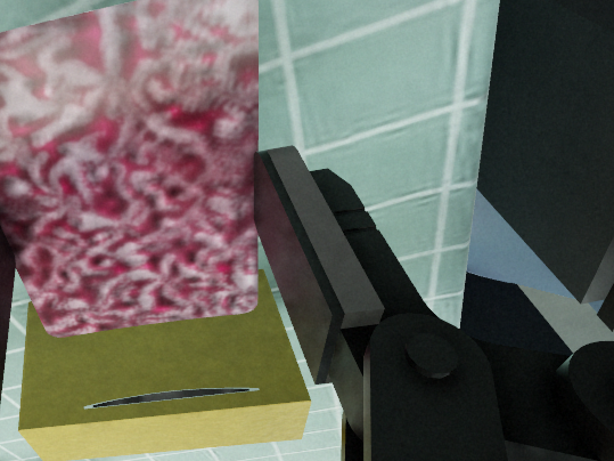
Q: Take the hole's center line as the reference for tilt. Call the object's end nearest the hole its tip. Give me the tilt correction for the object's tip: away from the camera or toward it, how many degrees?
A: Away from the camera, 4°

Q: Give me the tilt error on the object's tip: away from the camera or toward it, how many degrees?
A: Toward the camera, 4°

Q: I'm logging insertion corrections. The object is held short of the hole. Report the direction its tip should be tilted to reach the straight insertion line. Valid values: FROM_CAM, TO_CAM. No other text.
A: FROM_CAM

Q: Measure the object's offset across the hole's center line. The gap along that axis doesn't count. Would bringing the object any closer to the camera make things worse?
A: Yes
